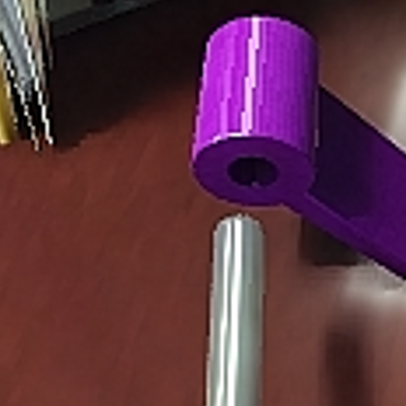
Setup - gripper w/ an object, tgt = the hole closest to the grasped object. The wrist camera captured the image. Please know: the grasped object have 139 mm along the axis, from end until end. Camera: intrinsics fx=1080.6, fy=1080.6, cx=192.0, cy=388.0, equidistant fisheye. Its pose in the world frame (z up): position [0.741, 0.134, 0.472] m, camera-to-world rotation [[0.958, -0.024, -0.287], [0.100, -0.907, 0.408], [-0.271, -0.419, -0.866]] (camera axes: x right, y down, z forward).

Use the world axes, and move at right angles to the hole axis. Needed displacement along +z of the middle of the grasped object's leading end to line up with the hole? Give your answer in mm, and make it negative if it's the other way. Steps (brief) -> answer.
Move right ≈ 1.9 mm, along [0.96, 0.00, -0.28]
Move farther from the camera ≈ 0.0 mm, along [-0.28, 0.00, -0.96]
z: 1.9 × -0.28 + 0.0 × -0.96 = -0.5 mm
=> -0.5

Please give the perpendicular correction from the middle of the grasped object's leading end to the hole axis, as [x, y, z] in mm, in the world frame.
[1.8, 0.0, -0.5]

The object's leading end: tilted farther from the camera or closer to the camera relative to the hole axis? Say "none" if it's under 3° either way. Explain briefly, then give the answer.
If it were straight, the object would be seen about 57° from end-on
It's seen about 49° from end-on
Its back end leans 57 - 49 = 8° closer to the camera, so its leading end points farther from the camera
=> farther

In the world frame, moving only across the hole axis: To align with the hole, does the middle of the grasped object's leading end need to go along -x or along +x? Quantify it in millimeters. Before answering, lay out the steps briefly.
Move right ≈ 1.9 mm, along [0.96, 0.00, -0.28]
Move farther from the camera ≈ 0.0 mm, along [-0.28, 0.00, -0.96]
x: 1.9 × 0.96 + 0.0 × -0.28 = 1.8 mm
=> +x, 1.8 mm

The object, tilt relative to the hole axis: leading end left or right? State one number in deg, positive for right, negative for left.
-3

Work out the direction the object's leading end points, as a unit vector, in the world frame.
[-0.08, 0.99, -0.11]

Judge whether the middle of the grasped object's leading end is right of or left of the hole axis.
left
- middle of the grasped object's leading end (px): (239, 224)
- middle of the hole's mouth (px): (253, 172)
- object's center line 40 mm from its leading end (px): (234, 391)
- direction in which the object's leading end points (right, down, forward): [0.05, -0.85, 0.53]
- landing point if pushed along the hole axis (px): (244, 171)
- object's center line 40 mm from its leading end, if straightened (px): (222, 403)
